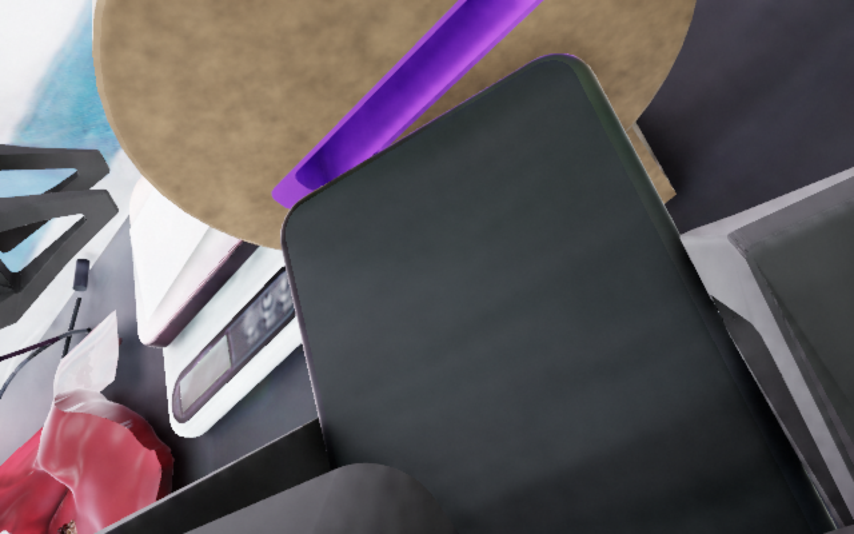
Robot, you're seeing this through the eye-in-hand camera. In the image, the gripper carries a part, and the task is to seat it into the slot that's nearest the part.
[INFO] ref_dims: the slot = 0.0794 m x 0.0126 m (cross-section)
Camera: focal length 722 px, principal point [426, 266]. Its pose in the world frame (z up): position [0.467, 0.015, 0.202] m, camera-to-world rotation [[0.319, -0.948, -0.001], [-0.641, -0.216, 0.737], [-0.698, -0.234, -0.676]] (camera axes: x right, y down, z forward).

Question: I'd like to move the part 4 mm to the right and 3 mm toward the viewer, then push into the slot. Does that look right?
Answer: Not yet. Tilt the part's back end 4.8° toward the viewer, pivoting on its leading end. Twist it 15.4° anticlockwise, as seen from its back end. Then make that move, and slide it straight in.
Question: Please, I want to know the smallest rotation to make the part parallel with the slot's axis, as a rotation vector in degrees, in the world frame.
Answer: [-3, 3, 2]
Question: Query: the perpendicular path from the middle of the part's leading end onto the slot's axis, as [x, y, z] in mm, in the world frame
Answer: [3.4, -3.2, 0.6]
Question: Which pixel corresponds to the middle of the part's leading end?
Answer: [418, 138]
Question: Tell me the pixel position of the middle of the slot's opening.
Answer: [416, 83]
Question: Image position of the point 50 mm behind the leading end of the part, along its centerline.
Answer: [492, 345]
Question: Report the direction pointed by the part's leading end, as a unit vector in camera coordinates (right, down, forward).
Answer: [-0.28, -0.84, 0.46]
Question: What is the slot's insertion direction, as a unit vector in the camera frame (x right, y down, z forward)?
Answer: [-0.24, -0.81, 0.53]
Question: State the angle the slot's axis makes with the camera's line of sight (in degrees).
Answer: 44.0°
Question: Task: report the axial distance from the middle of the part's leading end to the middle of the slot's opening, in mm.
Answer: 13 mm
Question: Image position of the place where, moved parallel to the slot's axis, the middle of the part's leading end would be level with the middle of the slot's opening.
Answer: [404, 98]
